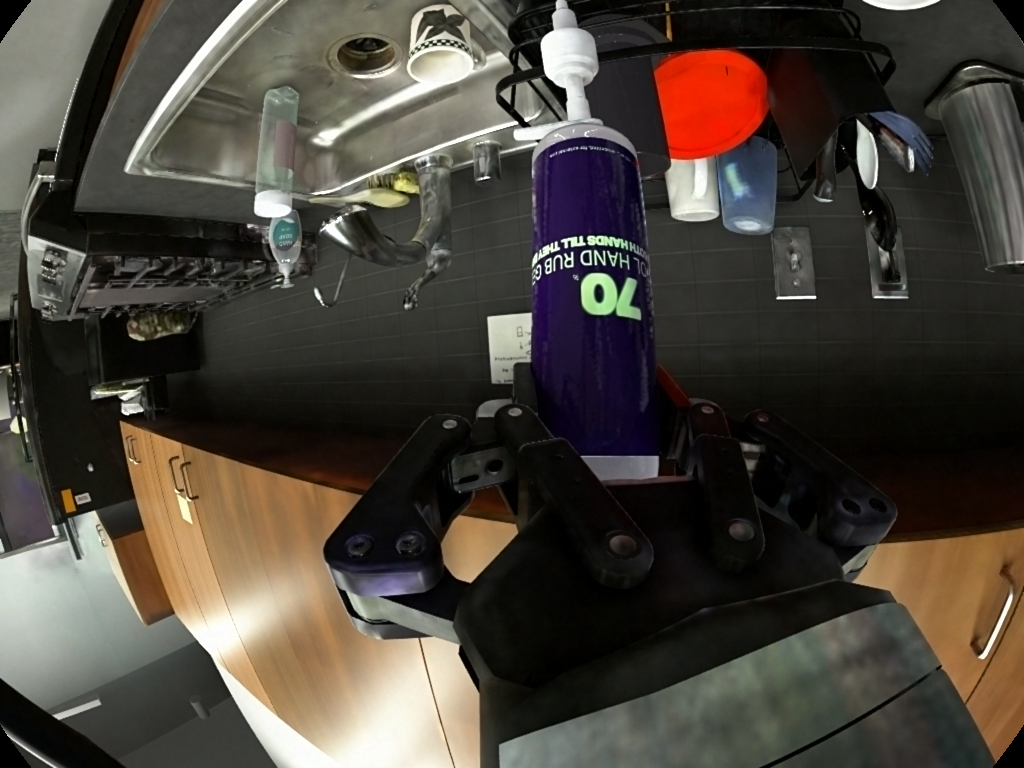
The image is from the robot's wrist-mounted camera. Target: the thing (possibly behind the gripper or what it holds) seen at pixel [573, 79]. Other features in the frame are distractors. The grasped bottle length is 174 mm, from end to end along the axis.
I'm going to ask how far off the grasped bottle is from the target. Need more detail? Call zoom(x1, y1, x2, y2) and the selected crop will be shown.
zoom(430, 0, 760, 330)
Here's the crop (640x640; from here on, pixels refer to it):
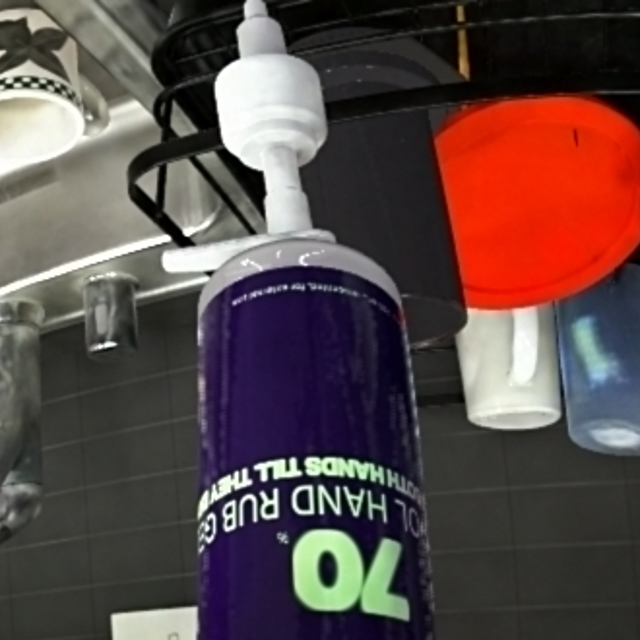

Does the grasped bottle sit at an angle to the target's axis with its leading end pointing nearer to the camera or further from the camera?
Further

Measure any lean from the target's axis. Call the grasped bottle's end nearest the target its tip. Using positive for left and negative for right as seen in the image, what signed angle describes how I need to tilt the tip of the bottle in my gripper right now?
2°
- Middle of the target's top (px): x=277, y=153
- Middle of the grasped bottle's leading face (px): x=299, y=298
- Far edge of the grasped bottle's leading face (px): x=304, y=352
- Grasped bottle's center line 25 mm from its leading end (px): x=305, y=381
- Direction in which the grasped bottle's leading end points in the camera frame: [0.03, -0.98, 0.17]
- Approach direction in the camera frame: [-0.07, -0.99, -0.11]
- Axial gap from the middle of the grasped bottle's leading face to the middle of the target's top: 42.6 mm
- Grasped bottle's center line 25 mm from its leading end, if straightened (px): x=310, y=395
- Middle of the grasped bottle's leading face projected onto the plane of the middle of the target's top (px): x=279, y=154
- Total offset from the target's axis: 0.6 mm
